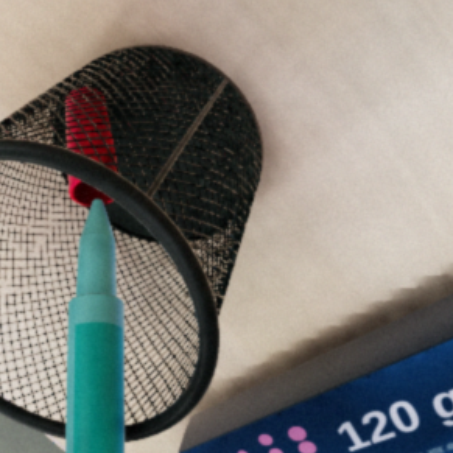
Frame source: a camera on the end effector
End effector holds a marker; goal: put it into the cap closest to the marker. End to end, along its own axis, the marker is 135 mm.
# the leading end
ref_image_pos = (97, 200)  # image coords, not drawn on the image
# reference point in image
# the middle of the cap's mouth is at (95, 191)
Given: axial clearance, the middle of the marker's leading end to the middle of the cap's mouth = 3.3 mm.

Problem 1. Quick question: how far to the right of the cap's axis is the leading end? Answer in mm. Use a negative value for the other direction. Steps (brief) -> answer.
Leading end at (97, 200), cap at (95, 191)
Gap along the axis ≈ 3.3 mm
Pushed straight in, it lands at (96, 192)
Its miss has a component of 1.1 px to the right
Scale that way ≈ 3.23 px/mm
Offset = 1.1 / 3.23 = 0.3 mm
So: 0.3
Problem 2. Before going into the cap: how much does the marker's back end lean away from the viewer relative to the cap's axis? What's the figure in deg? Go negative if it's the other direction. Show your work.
If it were straight, the marker would be seen about 52° from end-on
It's seen about 58° from end-on
Its back end leans 58 - 52 = 6° away from the viewer, so its leading end points toward the viewer
So: 6
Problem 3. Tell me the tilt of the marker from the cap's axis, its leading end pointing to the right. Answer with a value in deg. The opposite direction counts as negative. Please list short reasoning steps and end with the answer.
Leading end at (97, 200)
50 mm back along its center line: (95, 352)
If it were straight, that would be at (114, 345)
The difference has a component of 19.8 px to the left
At about 3.62 px/mm, that's 19.8 / 3.62 = 5.5 mm
Its back end leans asin(5.5 / 50) = 6° that way, so its leading end points to the right
So: 6
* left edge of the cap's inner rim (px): (73, 194)
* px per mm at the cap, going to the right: 3.2
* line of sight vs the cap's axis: 51°
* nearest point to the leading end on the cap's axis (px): (96, 199)
